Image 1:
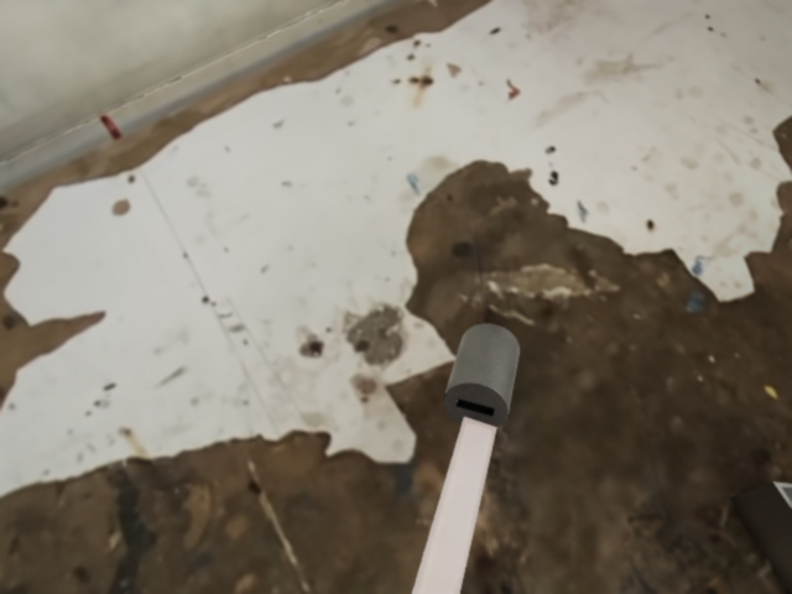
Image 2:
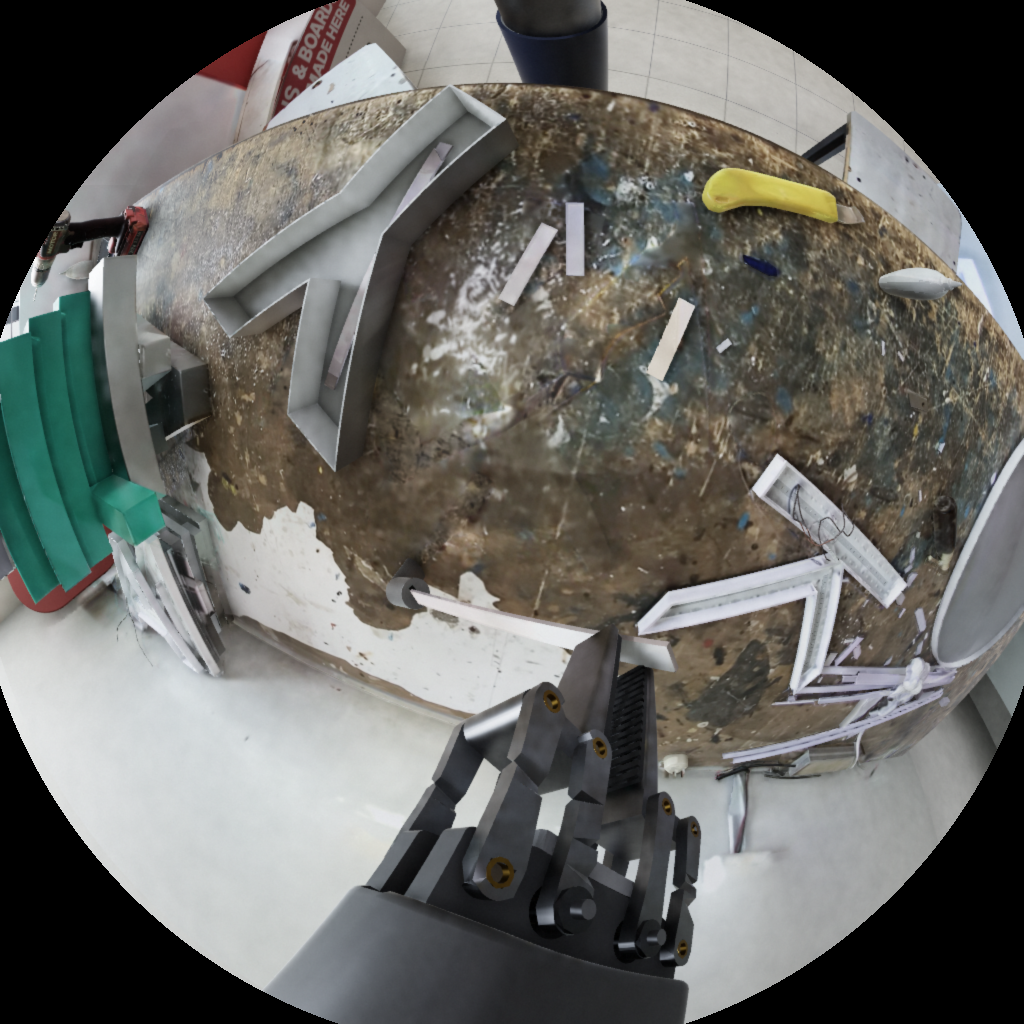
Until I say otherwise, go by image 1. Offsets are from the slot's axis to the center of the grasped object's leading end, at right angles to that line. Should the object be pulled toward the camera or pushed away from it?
pushed

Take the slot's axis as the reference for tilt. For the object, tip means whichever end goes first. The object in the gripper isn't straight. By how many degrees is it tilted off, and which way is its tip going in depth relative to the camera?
4°, tip away from the camera

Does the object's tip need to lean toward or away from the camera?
It needs to lean toward the camera.

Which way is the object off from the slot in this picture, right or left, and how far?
Right, 3.9 mm

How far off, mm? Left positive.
-3.9 mm

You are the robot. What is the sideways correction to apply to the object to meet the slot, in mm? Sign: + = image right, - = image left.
-3.9 mm
